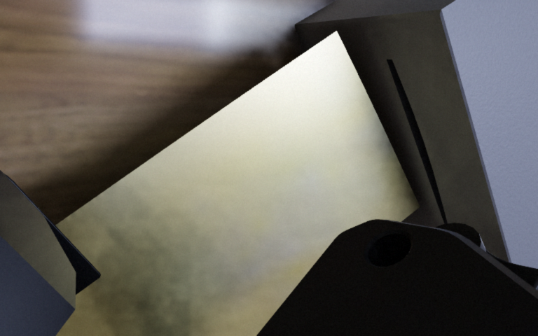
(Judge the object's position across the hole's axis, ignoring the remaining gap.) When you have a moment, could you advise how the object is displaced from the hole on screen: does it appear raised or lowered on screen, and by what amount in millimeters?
Raised, 20 mm

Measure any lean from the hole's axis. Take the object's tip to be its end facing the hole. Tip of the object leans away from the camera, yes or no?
No

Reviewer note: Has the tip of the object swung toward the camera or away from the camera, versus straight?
The tip has swung 8° toward the camera.

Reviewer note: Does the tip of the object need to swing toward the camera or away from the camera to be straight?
The tip needs to swing 8° away from the camera.
